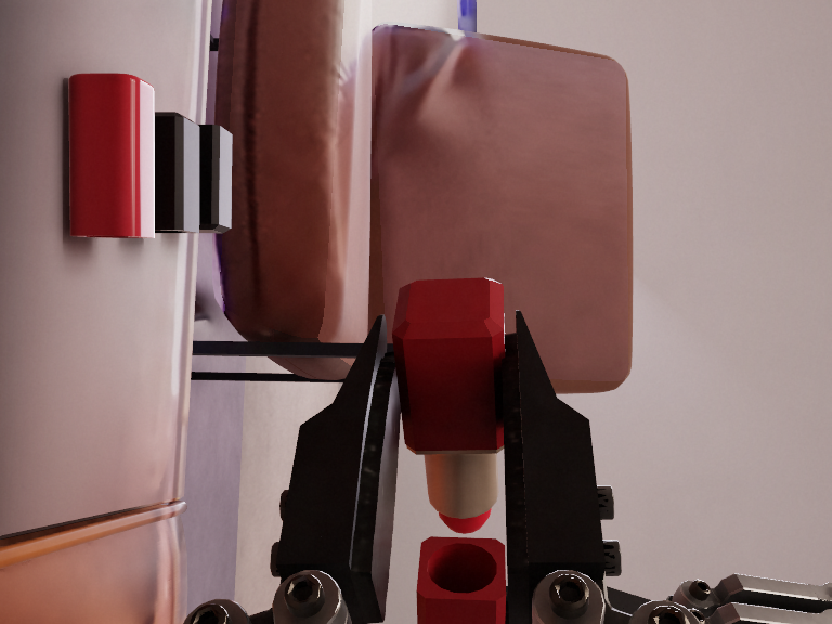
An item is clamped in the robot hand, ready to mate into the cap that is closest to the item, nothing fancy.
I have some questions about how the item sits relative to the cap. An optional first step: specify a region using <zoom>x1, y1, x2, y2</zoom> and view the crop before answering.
<zoom>310, 214, 720, 624</zoom>
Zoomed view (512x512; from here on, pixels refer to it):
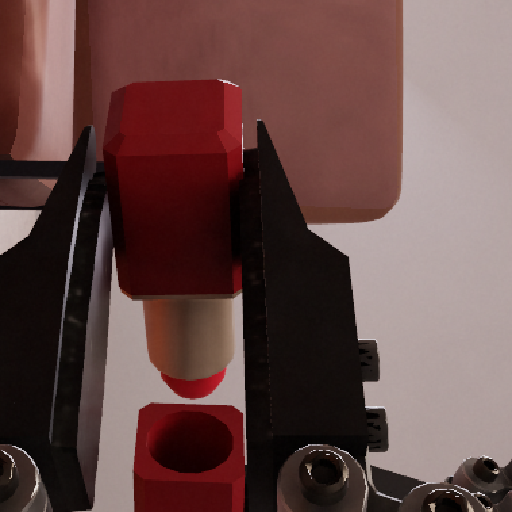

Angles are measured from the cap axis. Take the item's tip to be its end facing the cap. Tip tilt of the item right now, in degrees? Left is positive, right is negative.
-3.3°

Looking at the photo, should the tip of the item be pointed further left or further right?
It should be pointed further left.

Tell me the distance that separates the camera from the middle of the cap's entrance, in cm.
22.0 cm

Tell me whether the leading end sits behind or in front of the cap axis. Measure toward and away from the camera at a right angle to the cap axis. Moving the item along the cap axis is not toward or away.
in front

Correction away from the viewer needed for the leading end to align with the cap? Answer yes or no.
yes

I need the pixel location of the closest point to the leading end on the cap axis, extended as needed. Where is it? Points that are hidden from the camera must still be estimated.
[189, 370]

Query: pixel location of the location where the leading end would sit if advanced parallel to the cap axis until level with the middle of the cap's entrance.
[194, 457]

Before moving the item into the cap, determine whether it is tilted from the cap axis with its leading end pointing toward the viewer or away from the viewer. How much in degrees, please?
5.0 deg away

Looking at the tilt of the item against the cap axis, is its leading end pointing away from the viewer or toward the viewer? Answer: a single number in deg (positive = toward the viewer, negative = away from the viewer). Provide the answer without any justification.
-5.0

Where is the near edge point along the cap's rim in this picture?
[189, 473]

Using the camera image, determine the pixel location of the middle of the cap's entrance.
[189, 441]

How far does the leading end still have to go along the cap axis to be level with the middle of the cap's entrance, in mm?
17.1 mm

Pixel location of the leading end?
[194, 386]

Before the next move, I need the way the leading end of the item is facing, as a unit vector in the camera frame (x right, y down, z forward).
[0.08, 0.84, 0.53]
